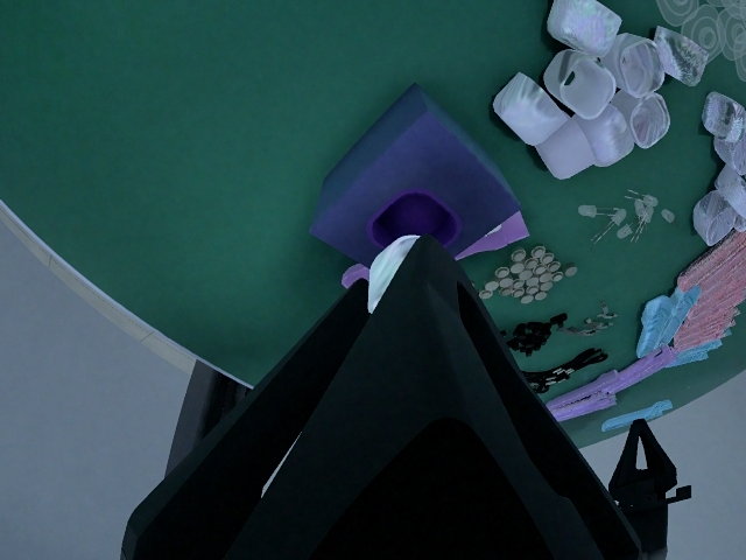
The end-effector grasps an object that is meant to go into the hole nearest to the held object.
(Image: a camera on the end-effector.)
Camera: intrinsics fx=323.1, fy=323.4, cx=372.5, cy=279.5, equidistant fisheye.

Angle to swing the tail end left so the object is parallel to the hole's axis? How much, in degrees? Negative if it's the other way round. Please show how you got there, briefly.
Leading end at [410, 260]
10 mm back along its center line: [412, 287]
If it were straight, that would be at [412, 287]
The difference has a component of 0.3 px right
At about 3.92 px/mm, that's 0.3 / 3.92 = 0.1 mm
Its tail end leans asin(0.1 / 10) = 1° that way, so its leading end points left
Answer: +1
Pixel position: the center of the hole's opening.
[414, 229]
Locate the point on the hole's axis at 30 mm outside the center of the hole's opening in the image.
[423, 307]
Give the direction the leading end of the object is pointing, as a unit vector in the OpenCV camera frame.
[0.01, -0.73, 0.68]
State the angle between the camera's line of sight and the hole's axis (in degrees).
38°
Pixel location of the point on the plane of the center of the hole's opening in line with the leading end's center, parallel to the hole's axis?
[407, 230]
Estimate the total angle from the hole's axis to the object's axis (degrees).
0°
